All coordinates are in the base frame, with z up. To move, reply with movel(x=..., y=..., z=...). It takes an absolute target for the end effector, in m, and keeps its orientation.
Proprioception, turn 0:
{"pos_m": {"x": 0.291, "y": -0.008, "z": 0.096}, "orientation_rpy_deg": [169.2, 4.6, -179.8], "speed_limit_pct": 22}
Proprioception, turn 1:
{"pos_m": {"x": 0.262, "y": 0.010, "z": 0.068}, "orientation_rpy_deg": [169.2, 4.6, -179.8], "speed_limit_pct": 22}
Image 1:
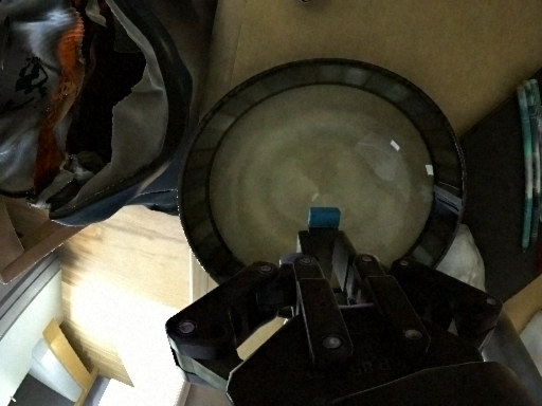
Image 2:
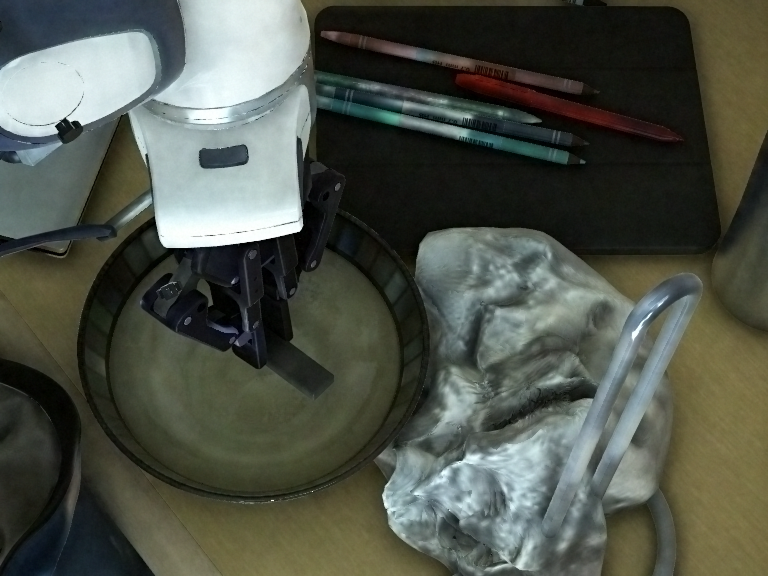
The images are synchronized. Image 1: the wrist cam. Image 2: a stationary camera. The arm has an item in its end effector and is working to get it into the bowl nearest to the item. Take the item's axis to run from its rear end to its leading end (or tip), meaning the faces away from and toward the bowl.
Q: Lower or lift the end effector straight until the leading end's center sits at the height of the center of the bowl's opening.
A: movel(x=0.262, y=0.010, z=0.060)
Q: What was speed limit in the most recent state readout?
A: 22%
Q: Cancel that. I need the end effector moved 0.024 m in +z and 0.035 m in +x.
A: movel(x=0.297, y=0.010, z=0.092)
